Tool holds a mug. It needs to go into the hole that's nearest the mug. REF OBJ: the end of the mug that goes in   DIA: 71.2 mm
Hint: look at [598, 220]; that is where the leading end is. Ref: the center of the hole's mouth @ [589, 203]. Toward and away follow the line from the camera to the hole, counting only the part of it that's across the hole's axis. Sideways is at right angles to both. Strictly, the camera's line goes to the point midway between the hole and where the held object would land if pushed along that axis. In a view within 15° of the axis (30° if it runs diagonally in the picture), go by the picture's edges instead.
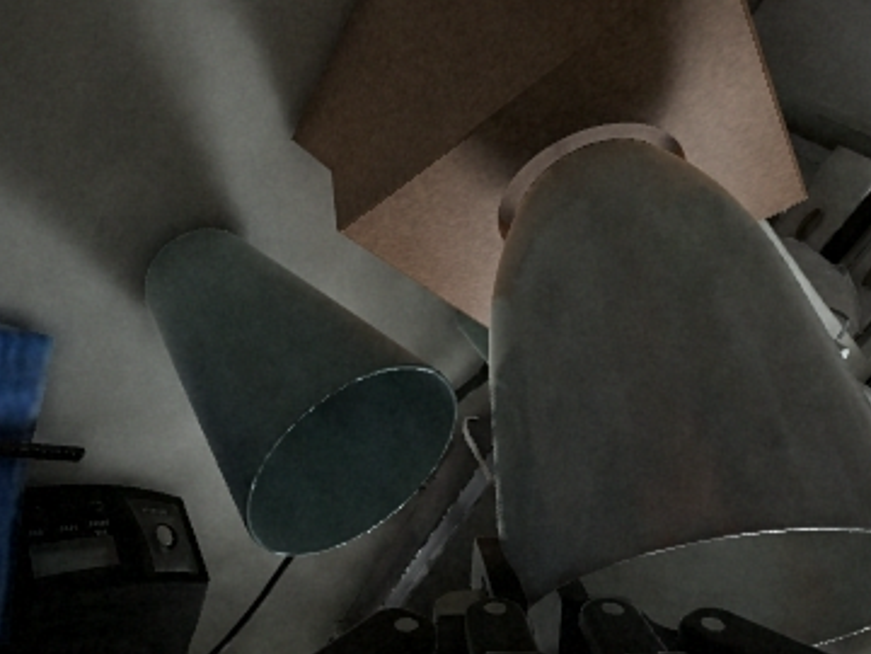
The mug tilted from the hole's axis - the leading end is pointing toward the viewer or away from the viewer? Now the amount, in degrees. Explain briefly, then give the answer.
If it were straight, the mug would be seen about 53° from end-on
It's seen about 40° from end-on
Its back end leans 53 - 40 = 13° toward the viewer, so its leading end points away from the viewer
Answer: Away, 13°
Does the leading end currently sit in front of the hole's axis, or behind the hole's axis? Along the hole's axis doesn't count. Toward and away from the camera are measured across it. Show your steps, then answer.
Leading end at [598, 220], hole at [589, 203]
Gap along the axis ≈ 17.5 mm
Pushed straight in, it lands at [588, 182]
Its miss has a component of 19.4 px toward the viewer
Scale that way ≈ 1.78 px/mm
Offset = 19.4 / 1.78 = 10.9 mm
Answer: In front
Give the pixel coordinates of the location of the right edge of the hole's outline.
[687, 165]
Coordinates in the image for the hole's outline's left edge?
[501, 237]
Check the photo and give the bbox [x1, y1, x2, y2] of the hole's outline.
[497, 122, 686, 263]
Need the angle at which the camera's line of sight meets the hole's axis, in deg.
51°
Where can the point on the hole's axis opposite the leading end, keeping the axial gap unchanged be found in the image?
[599, 239]
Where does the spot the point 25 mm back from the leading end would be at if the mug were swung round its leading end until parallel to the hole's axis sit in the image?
[614, 278]
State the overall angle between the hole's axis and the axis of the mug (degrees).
13°
